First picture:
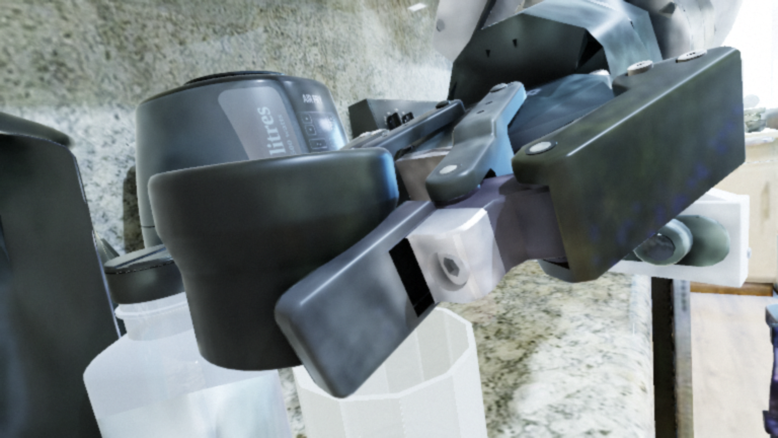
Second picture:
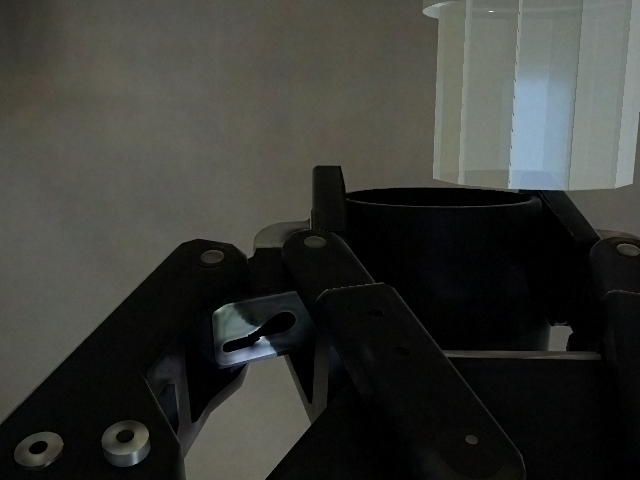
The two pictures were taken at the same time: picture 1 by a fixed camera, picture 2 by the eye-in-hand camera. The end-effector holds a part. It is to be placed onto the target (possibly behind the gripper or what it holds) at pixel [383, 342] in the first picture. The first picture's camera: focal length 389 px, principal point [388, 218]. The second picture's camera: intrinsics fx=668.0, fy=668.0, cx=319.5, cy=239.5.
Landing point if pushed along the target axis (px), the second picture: [436, 173]
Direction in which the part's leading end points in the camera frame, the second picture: [-0.01, -0.99, -0.17]
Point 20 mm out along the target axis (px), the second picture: [521, 267]

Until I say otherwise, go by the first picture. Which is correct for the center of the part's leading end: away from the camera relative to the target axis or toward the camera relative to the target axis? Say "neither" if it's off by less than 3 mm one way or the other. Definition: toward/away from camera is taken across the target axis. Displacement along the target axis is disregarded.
Away
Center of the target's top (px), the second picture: [527, 178]
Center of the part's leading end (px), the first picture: [303, 319]
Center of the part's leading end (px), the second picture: [435, 195]

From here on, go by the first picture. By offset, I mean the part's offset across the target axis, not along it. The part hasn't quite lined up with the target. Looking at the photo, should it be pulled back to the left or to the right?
It should be pulled back to the right.

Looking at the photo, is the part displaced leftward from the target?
Yes
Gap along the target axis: 0.51 cm
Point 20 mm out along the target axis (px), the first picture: [368, 257]
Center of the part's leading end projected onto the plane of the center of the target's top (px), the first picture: [307, 338]
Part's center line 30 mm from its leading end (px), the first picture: [282, 198]
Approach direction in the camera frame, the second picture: [0.01, -0.98, -0.20]

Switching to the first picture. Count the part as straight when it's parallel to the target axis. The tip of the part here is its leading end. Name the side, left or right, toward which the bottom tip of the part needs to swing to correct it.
right

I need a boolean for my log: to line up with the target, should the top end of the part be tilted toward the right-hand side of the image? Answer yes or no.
no

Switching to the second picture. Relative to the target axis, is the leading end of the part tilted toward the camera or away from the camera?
Away

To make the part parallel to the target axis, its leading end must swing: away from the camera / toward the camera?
Toward
